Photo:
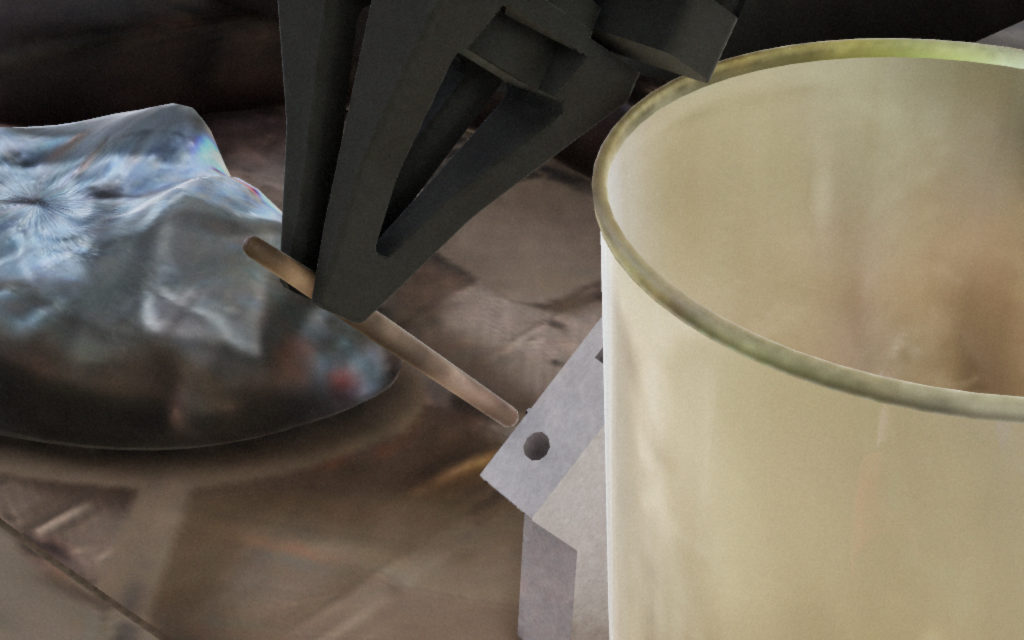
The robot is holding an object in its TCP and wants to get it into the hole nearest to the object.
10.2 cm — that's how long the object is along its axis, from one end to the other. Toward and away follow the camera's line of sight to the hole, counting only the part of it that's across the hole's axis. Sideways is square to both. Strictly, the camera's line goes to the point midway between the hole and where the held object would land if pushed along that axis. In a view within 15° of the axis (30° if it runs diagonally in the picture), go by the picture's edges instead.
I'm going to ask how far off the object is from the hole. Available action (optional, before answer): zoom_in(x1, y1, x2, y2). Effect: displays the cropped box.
zoom_in(440, 360, 570, 490)
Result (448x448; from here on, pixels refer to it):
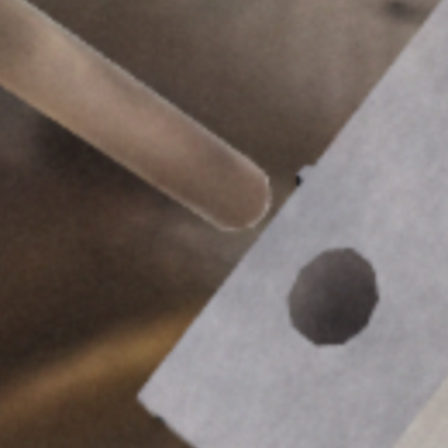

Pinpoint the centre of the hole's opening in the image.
[333, 297]

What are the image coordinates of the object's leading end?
[253, 206]

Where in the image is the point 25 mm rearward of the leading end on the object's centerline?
[51, 72]

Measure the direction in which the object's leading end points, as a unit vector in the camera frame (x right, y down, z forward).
[0.52, 0.37, 0.77]

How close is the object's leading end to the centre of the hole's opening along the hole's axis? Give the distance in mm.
12.2 mm

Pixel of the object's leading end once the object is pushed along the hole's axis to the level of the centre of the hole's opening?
[343, 271]

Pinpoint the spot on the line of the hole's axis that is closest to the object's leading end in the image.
[242, 233]

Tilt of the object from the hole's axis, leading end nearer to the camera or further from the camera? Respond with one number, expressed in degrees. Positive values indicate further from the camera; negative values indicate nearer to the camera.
0

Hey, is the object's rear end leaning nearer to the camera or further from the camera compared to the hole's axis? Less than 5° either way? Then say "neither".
neither
